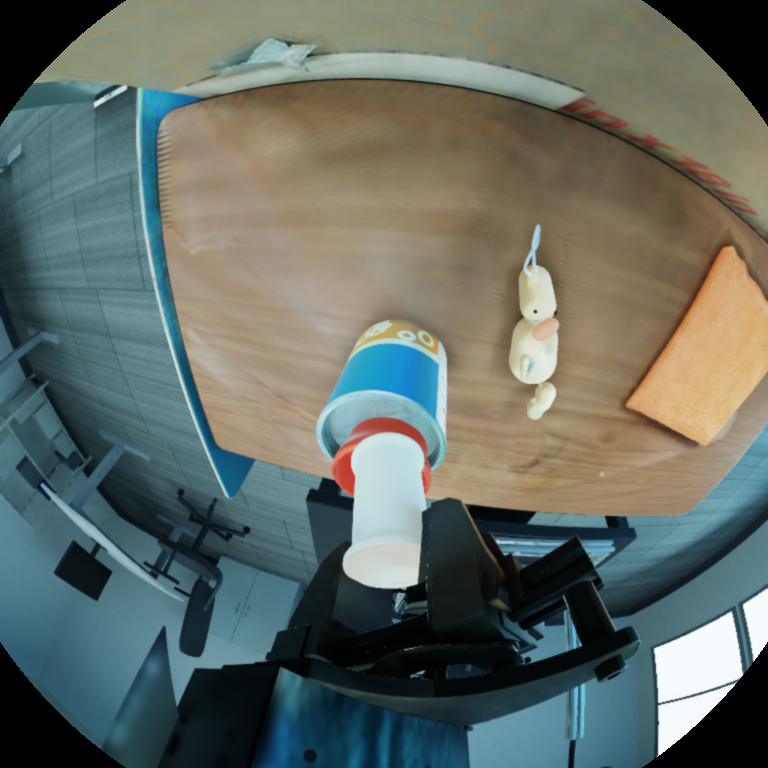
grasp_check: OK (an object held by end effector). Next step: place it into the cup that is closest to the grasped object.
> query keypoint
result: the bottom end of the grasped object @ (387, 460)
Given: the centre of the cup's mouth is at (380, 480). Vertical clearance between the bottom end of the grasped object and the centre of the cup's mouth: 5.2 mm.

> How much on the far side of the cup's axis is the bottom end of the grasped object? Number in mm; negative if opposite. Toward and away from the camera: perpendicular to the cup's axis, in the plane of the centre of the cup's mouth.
-21.4

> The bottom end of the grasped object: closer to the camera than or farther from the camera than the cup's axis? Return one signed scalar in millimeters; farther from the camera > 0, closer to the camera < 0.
-21.4
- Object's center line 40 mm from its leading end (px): (391, 544)
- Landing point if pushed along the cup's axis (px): (389, 451)
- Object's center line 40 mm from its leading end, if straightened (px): (367, 550)

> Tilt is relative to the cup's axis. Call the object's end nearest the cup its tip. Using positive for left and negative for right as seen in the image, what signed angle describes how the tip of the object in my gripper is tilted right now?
10°

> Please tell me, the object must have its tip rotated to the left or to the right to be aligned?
To the right.

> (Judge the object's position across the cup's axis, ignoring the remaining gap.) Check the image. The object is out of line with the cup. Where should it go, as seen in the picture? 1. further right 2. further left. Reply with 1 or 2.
2

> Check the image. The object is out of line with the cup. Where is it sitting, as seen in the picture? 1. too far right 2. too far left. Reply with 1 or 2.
1

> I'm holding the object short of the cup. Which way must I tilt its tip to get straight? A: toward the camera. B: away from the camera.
A

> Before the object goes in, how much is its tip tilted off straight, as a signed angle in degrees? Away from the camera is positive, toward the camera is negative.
+9°
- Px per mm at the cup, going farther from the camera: 1.3
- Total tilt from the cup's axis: 13°
